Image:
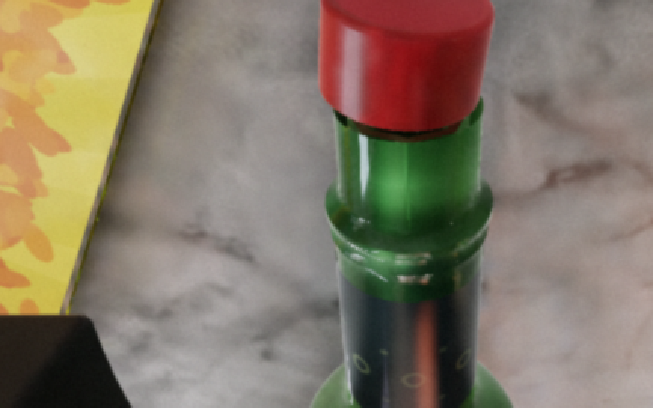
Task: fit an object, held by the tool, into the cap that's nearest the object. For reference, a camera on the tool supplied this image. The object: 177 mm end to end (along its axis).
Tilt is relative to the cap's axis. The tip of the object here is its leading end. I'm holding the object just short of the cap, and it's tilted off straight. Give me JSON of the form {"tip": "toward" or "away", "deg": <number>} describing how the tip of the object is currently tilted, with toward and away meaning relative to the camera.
{"tip": "away", "deg": 4}
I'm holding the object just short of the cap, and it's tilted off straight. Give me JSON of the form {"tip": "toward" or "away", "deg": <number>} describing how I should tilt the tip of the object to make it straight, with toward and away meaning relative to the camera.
{"tip": "toward", "deg": 4}
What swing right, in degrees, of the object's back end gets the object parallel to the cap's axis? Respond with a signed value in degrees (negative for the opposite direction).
-6
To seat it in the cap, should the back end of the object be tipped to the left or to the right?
left
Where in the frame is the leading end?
(408, 102)
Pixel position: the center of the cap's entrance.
(399, 84)
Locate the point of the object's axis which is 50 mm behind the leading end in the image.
(410, 336)
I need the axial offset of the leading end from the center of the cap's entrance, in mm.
3 mm
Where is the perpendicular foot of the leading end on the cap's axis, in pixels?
(397, 103)
